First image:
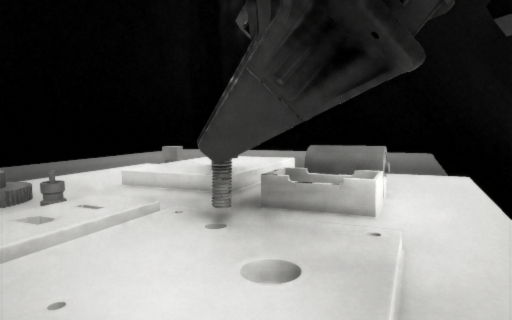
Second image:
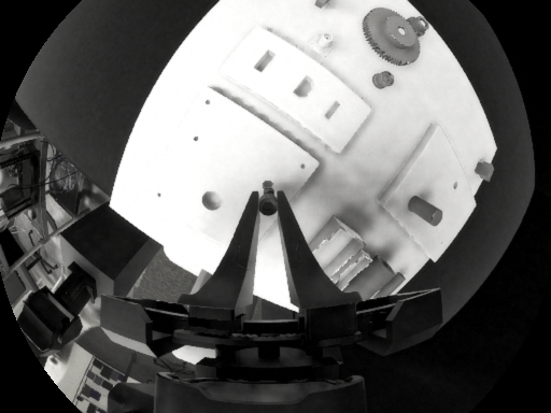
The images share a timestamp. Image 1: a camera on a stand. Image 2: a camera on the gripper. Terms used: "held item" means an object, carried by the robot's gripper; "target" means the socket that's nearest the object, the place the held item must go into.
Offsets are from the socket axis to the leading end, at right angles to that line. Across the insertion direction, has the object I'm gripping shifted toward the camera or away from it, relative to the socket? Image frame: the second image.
It has shifted away from the camera.

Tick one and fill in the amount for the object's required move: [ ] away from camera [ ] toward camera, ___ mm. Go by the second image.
Toward camera, 2.6 mm

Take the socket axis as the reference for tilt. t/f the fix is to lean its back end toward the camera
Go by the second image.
true

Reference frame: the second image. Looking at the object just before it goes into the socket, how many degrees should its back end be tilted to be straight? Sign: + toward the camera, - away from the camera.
+2.1°

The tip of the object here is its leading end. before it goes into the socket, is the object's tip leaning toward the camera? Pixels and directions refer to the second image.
yes
